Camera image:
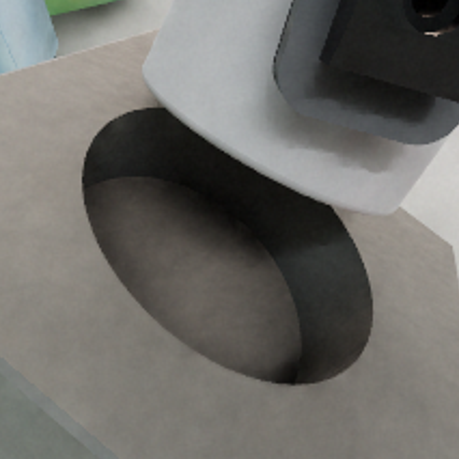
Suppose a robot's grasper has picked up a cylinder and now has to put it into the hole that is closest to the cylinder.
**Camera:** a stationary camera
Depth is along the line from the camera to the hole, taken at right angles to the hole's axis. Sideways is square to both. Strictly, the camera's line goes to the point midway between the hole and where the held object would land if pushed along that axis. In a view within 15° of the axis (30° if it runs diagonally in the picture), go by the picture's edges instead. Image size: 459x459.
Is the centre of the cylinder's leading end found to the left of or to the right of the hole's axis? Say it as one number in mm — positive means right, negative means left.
-6

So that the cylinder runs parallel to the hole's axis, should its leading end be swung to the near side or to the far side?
Far side

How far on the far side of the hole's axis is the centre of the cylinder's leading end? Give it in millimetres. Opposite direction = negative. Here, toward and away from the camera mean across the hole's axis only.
13

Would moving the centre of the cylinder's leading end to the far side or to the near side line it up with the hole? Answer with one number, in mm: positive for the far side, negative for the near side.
-13

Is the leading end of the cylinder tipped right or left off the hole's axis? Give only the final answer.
Right

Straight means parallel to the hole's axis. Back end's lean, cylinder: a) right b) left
b

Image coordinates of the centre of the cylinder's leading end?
(266, 134)

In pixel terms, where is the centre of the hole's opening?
(240, 215)

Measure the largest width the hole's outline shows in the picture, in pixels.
344 px

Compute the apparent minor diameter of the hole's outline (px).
207 px

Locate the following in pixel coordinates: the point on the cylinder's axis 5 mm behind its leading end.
(279, 112)

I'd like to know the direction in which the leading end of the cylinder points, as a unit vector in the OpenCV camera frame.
[-0.45, 0.84, 0.30]

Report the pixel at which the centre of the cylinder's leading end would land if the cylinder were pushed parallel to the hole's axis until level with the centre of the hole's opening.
(239, 168)
